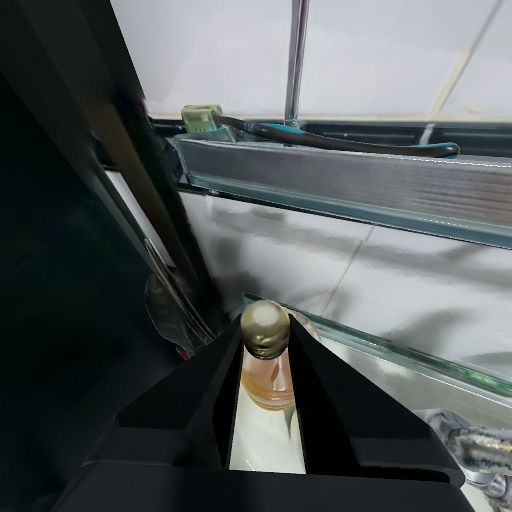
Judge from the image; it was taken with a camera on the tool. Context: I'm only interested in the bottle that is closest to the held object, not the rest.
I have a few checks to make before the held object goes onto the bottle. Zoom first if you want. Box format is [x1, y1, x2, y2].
[190, 260, 320, 390]
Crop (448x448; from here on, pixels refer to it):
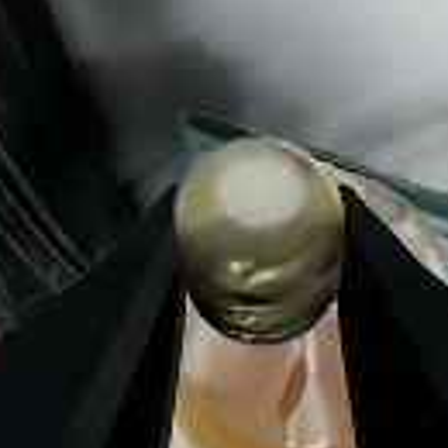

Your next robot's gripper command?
Shift the held object 9 mm right and 12 mm away from the camera. Then slide it straight on.
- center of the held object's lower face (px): [260, 256]
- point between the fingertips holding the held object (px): [259, 209]
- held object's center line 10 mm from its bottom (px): [260, 234]
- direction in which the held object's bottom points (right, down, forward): [0.04, 0.71, 0.70]
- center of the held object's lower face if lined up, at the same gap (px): [317, 202]
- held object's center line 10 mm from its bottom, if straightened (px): [261, 234]
